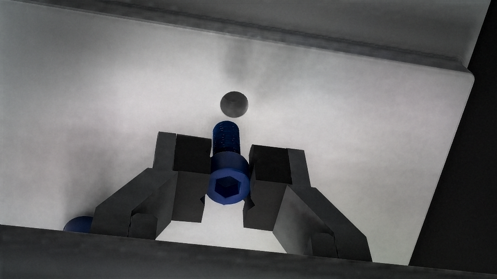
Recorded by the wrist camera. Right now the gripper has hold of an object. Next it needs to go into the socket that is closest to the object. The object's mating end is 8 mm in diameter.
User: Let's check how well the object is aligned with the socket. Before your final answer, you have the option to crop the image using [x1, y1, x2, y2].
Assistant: [140, 80, 300, 240]
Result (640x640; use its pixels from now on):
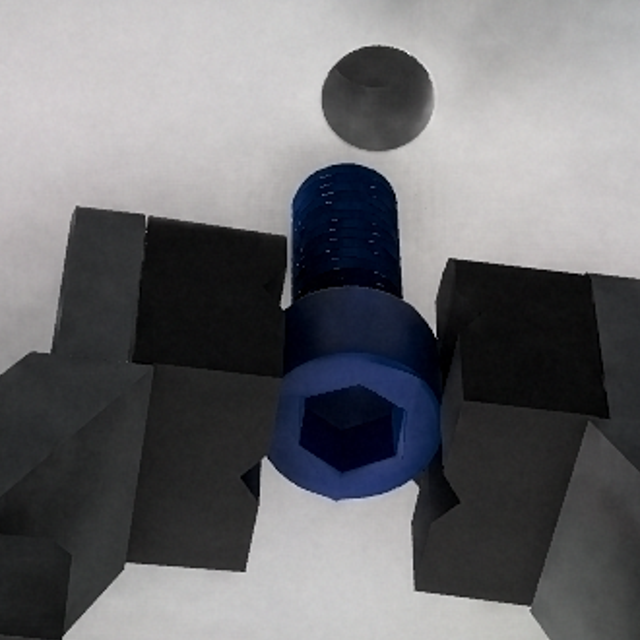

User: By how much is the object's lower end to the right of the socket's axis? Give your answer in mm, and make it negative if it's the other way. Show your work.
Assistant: Leading end at (344,204), socket at (378,99)
Gap along the axis ≈ 11.6 mm
Pushed straight in, it lands at (345,144)
Its miss has a component of 33.6 px to the left
Scale that way ≈ 12.33 px/mm
Offset = 33.6 / 12.33 = 2.7 mm
Answer: -2.7

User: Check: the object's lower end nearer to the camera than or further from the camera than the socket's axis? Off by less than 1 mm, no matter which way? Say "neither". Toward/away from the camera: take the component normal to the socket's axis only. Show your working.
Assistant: Leading end at (344,204), socket at (378,99)
Gap along the axis ≈ 11.6 mm
Pushed straight in, it lands at (345,144)
Its miss has a component of 45.4 px further from the camera
Scale that way ≈ 11.4 px/mm
Offset = 45.4 / 11.4 = 4.0 mm
Answer: Further

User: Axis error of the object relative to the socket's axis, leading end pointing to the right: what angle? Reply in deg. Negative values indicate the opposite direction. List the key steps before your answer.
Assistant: Leading end at (344,204)
20 mm back along its center line: (349,356)
If it were straight, that would be at (343,323)
The difference has a component of 4.9 px to the right
At about 14.39 px/mm, that's 4.9 / 14.39 = 0.3 mm
Its rear end leans asin(0.3 / 20) = 1° that way, so its leading end points to the left
Answer: -1

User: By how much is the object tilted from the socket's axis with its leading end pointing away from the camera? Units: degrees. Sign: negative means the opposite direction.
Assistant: -8

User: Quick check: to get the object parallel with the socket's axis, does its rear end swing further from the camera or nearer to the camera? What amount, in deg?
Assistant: Nearer, 8 deg
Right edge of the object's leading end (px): (397,203)
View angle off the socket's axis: 22 deg
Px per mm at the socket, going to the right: 12.4
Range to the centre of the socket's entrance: 18.9 cm
